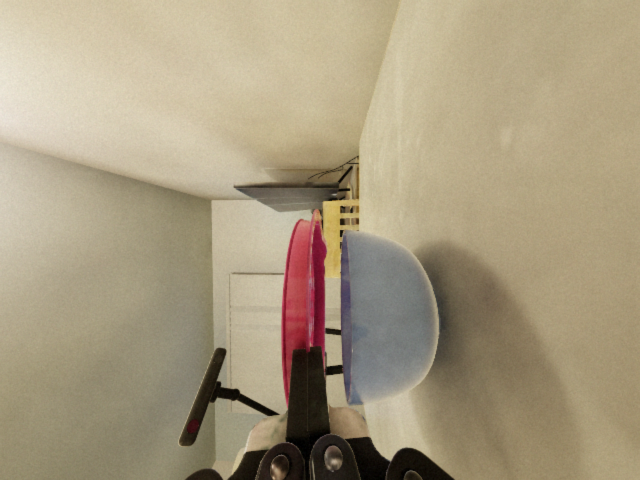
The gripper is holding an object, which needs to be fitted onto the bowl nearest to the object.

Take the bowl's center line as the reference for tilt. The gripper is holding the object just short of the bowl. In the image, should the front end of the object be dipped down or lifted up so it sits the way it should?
down
